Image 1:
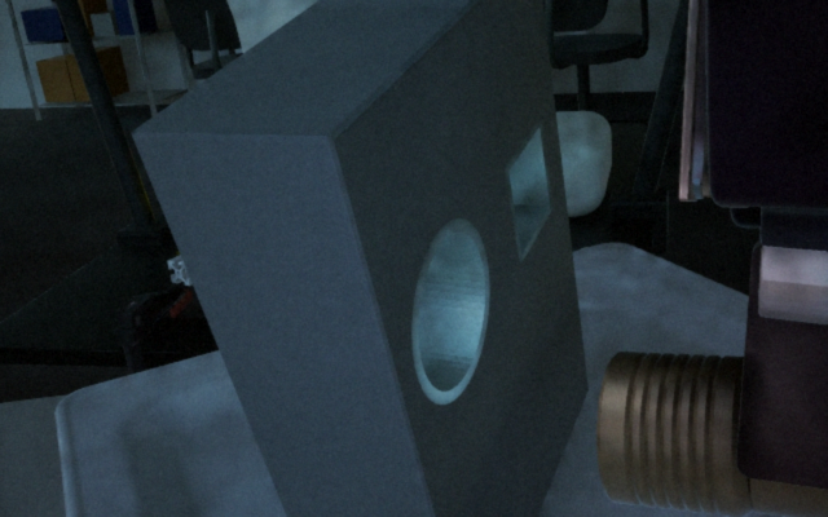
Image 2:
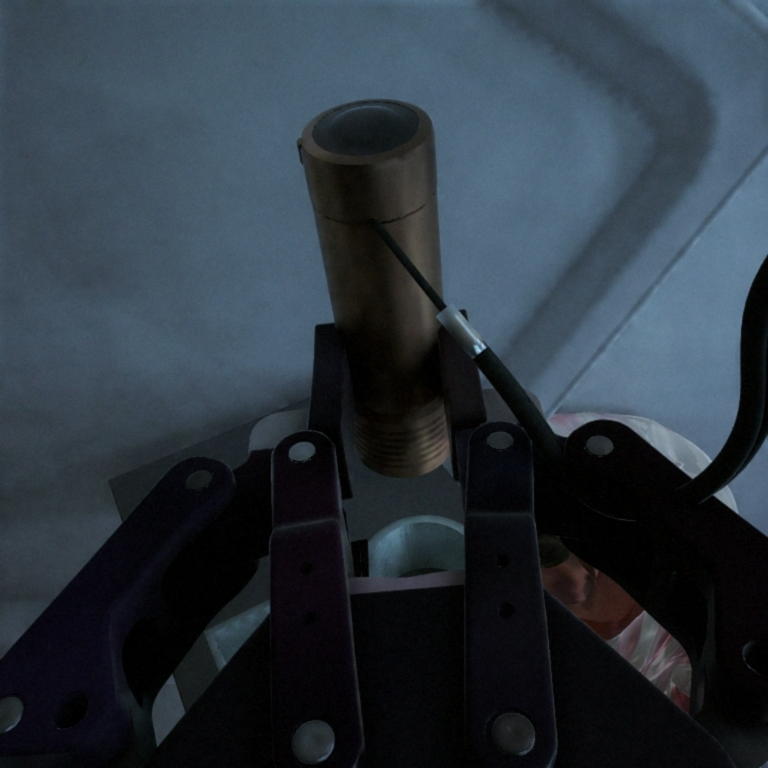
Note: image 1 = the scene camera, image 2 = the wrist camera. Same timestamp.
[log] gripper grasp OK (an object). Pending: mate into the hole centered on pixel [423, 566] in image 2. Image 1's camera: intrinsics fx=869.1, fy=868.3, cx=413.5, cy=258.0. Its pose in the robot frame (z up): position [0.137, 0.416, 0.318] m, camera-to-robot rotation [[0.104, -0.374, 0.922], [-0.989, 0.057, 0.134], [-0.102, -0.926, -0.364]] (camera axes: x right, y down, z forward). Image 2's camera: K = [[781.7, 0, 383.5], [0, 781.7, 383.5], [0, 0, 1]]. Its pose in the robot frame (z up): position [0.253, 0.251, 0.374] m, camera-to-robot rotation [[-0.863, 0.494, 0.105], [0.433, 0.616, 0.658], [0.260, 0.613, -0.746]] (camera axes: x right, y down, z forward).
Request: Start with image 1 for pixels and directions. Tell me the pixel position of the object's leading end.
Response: (616, 425)

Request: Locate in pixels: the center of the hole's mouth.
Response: (454, 311)

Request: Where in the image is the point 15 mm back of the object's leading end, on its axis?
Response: (700, 432)

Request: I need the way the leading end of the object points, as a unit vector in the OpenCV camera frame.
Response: [-0.89, 0.01, 0.46]

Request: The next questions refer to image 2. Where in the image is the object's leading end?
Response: (404, 438)

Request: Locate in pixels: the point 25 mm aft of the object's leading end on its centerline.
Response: (396, 374)

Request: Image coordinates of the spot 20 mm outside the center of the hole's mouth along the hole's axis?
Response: (417, 521)

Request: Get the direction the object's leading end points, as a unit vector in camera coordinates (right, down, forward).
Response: [0.10, 0.69, 0.72]

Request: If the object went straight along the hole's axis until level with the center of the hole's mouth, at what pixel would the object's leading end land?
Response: (414, 515)

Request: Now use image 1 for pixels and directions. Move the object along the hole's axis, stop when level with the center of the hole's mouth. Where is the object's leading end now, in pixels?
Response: (456, 399)

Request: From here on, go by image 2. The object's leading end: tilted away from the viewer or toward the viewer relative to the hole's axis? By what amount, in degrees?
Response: 5° away

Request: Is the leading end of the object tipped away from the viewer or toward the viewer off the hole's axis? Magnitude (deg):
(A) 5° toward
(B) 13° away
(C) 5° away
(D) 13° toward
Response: C

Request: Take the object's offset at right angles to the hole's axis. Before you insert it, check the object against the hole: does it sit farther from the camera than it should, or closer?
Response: Farther

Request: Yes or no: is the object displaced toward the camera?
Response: No

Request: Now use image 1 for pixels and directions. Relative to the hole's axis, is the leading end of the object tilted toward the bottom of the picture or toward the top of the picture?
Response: Down
